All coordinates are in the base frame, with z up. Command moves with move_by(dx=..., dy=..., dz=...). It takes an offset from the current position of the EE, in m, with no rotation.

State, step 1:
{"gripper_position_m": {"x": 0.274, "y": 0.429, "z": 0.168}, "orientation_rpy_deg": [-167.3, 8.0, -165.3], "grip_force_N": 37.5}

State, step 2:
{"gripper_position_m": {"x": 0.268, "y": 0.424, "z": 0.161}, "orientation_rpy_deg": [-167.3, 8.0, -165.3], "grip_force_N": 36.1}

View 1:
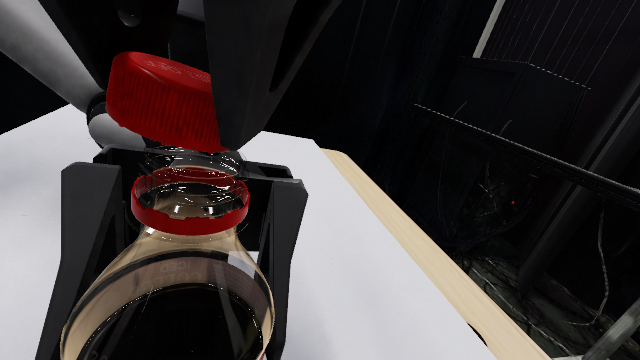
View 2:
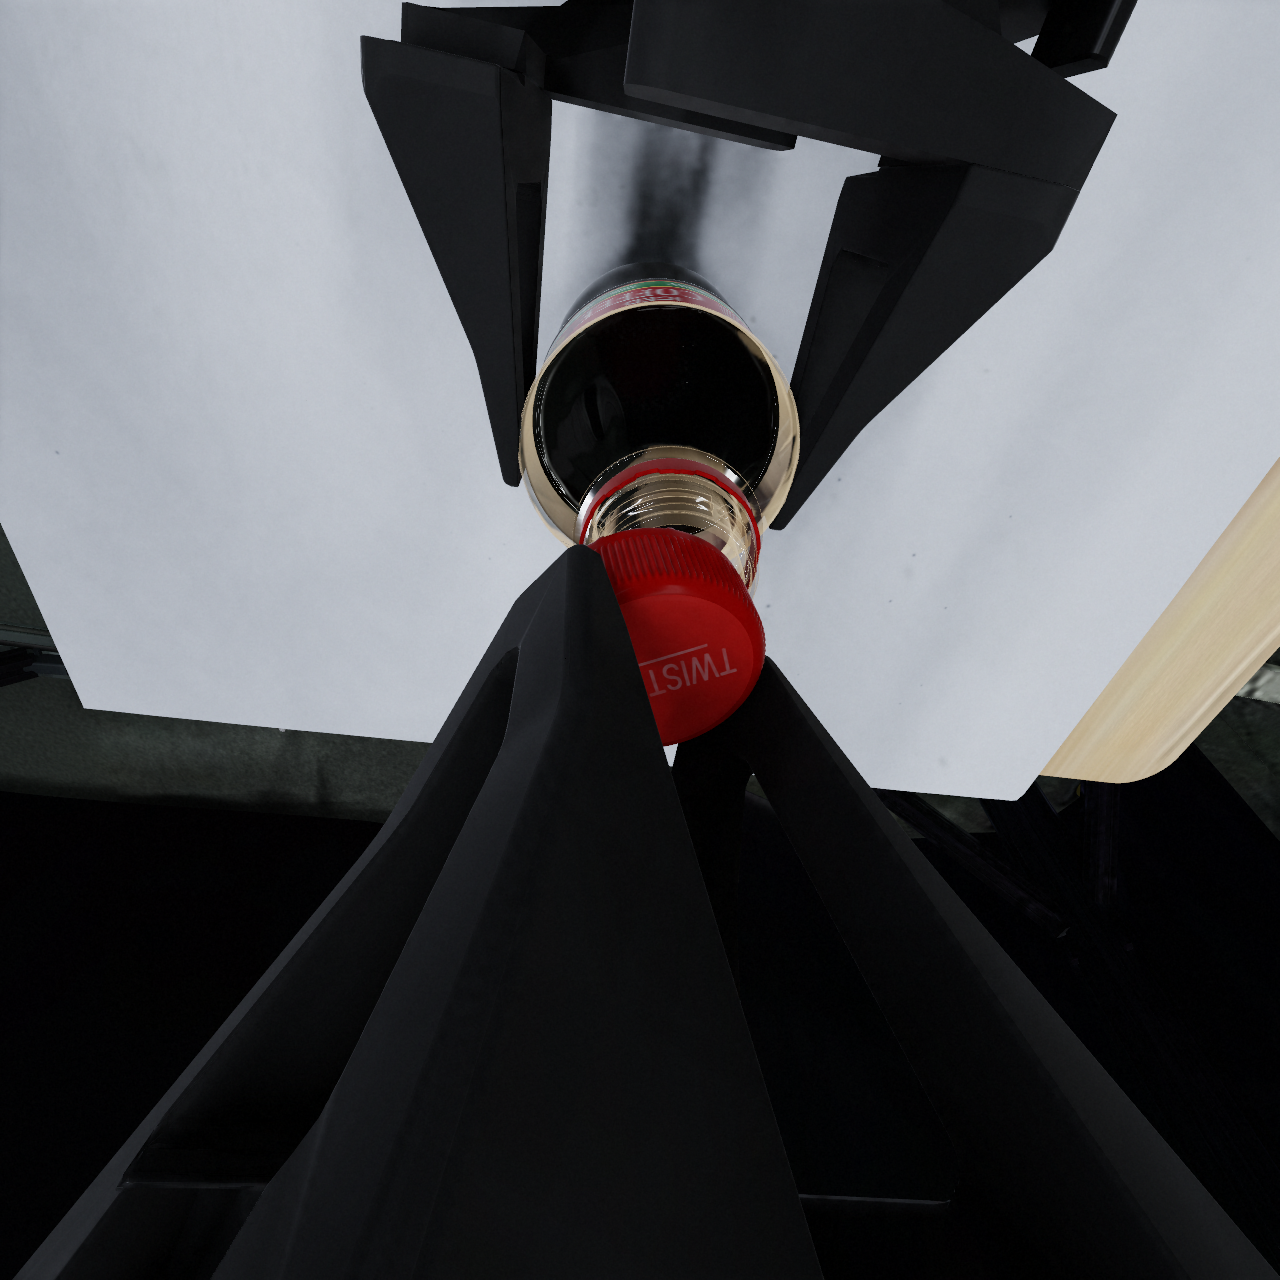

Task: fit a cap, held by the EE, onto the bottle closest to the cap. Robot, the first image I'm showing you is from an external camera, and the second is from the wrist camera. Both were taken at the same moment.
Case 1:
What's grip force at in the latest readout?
36.1 N
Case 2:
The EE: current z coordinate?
0.161 m
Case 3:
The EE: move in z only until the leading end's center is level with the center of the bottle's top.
move_by(dx=0.000, dy=0.000, dz=-0.007)
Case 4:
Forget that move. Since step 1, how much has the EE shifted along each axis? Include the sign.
{"x": -0.006, "y": -0.005, "z": -0.007}
